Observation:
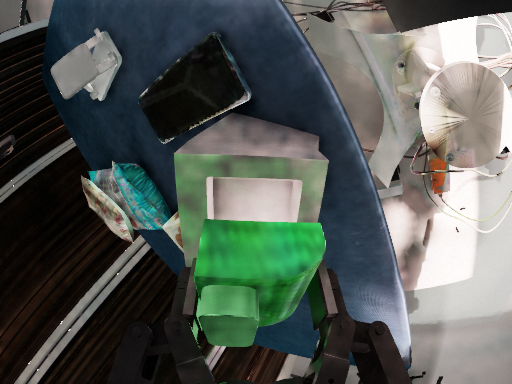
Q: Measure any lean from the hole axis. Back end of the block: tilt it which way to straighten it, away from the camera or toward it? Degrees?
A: Toward the camera, 15°
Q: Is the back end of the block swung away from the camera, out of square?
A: Yes
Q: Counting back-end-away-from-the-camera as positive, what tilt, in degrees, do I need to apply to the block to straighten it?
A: -15 degrees
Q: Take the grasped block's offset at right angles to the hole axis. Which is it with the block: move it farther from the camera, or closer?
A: Move it closer to the camera, 4 mm.
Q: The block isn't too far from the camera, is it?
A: Yes, it is.
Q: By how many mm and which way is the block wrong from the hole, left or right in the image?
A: 3 mm right
